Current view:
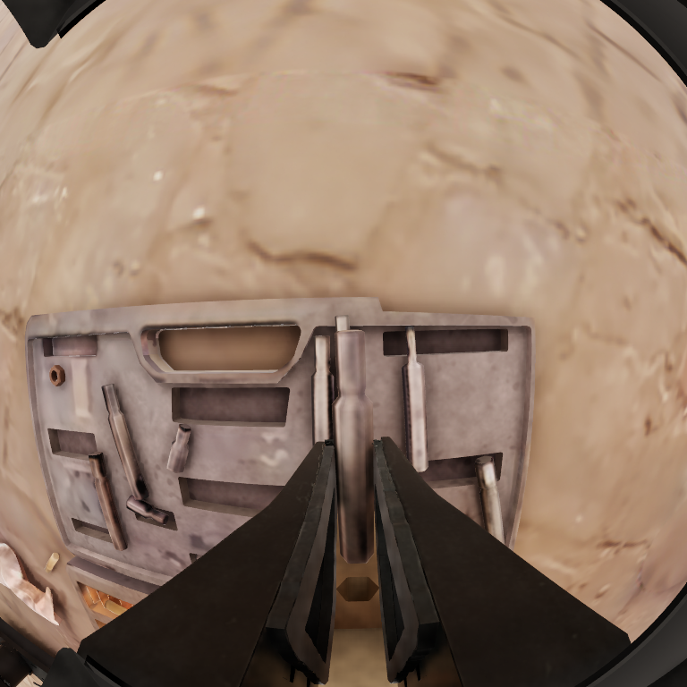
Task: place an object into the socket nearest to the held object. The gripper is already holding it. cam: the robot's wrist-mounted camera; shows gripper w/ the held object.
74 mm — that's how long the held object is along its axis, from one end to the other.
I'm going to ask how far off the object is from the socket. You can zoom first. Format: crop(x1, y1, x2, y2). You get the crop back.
crop(230, 400, 460, 630)
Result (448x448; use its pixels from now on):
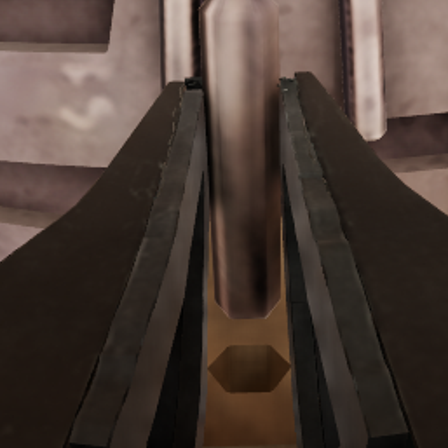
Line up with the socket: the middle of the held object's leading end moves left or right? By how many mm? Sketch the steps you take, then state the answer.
Leading end at (248, 303), socket at (249, 368)
Gap along the axis ≈ 16.3 mm
Pushed straight in, it lands at (249, 369)
Its miss has a component of 0.4 px right
Scale that way ≈ 5.53 px/mm
Offset = 0.4 / 5.53 = 0.1 mm
Answer: 0.1 mm left
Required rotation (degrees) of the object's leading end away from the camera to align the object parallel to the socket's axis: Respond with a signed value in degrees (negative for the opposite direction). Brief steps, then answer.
Leading end at (248, 303)
50 mm back along its center line: (239, 35)
If it were straight, that would be at (239, 28)
The difference has a component of 6.4 px closer to the camera
At about 1.66 px/mm, that's 6.4 / 1.66 = 3.9 mm
Its tail end leans asin(3.9 / 50) = 4° that way, so its leading end points farther from the camera
Answer: -4
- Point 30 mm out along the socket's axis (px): (245, 238)
